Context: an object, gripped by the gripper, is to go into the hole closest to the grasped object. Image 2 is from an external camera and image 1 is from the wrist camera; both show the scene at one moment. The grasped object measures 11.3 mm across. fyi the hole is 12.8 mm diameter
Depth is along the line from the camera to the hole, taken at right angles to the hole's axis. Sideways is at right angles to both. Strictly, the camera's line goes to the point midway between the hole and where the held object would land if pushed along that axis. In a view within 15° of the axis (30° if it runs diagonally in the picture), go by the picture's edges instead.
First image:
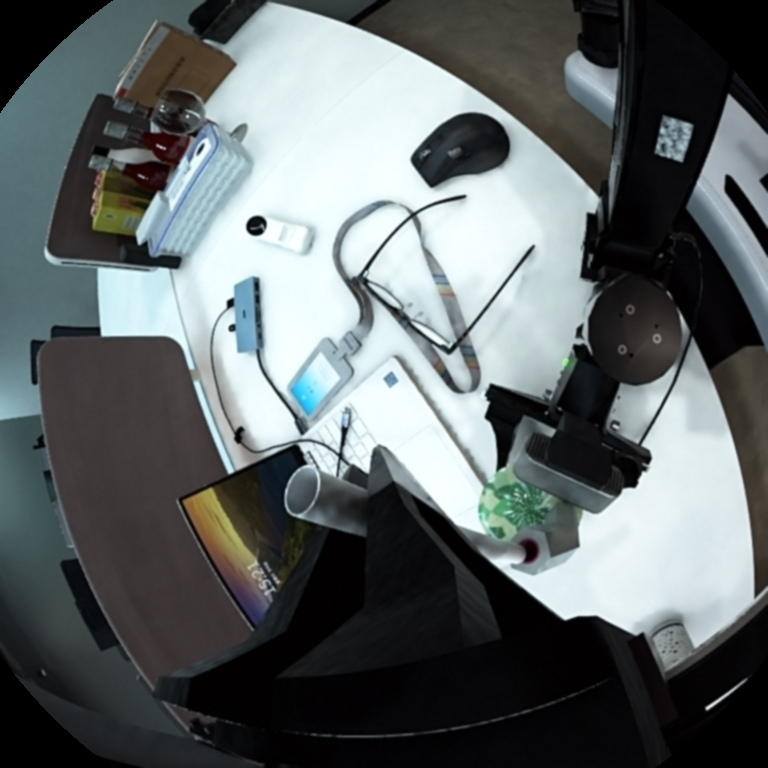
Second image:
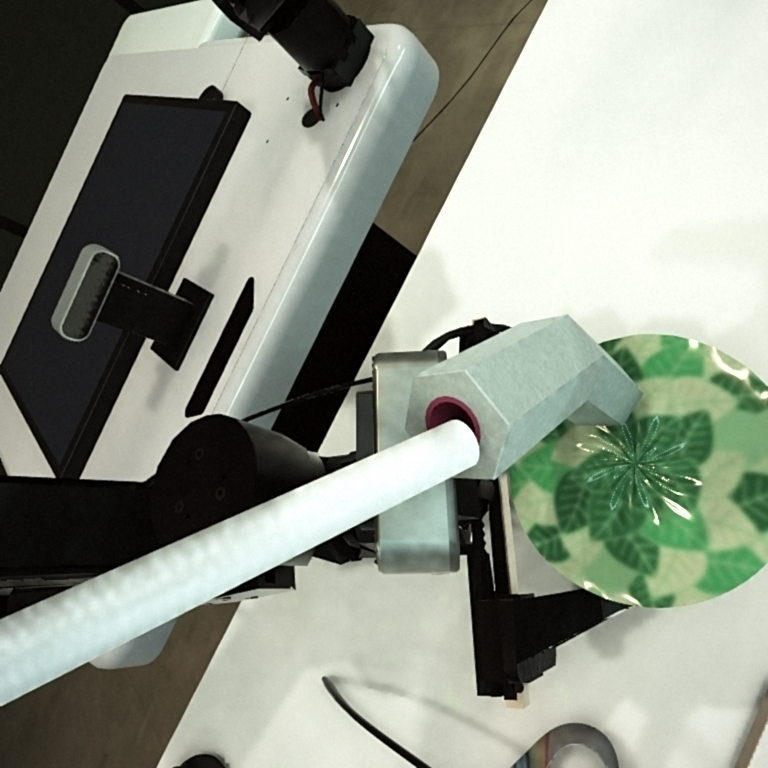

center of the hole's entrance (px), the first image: [527, 551]
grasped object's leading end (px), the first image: [517, 554]
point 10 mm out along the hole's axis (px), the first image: [520, 553]
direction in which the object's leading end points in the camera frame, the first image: [0.61, 0.50, 0.62]
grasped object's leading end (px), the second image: [461, 443]
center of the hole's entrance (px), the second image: [451, 427]
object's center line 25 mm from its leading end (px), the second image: [371, 486]
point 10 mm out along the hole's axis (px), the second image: [427, 443]
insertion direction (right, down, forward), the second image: [0.64, -0.31, 0.70]
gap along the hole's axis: 4 mm
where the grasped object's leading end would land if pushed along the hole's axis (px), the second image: [470, 436]
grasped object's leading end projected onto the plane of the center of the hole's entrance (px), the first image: [520, 553]
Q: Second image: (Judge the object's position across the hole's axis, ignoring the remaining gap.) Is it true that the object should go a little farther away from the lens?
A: Yes
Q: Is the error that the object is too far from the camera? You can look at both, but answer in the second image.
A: No
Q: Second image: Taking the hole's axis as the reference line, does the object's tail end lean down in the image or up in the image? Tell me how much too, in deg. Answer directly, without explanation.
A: 8° up
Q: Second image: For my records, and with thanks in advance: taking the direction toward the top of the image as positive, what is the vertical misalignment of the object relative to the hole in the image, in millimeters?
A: -4 mm
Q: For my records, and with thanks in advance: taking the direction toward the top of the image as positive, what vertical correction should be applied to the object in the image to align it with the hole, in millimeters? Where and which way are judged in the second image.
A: +4 mm
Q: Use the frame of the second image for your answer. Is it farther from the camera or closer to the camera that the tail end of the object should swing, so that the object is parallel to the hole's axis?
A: closer
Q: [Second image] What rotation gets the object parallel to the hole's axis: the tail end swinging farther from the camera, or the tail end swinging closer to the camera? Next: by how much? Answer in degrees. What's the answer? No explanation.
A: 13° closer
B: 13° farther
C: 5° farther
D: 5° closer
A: A
